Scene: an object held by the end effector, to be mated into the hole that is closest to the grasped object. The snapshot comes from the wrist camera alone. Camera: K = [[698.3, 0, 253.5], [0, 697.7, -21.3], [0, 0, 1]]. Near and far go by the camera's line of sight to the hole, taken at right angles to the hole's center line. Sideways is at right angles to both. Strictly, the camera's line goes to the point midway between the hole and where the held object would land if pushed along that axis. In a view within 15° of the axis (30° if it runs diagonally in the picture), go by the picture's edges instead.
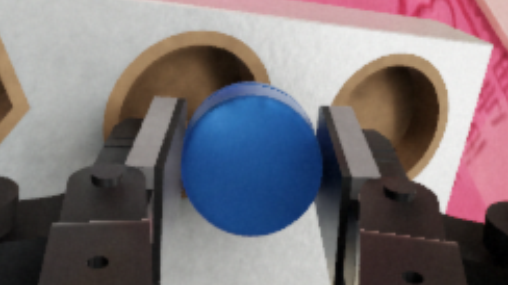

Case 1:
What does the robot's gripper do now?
Swing the object's rear end 10° right and 27° farther from the camera, pivoting on its leading end. Shift the object 5 mm left and 11 mm closer to the camera. Then push it straight in.
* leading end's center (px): [250, 147]
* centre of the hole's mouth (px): [192, 116]
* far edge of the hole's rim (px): [234, 161]
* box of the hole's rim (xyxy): [119, 45, 259, 185]
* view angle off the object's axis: 13°
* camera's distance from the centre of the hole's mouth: 16.3 cm
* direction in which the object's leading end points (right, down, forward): [-0.01, 0.01, 1.00]
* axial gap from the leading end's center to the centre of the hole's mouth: 9 mm
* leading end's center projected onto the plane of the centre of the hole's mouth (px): [234, 130]
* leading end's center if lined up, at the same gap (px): [206, 132]
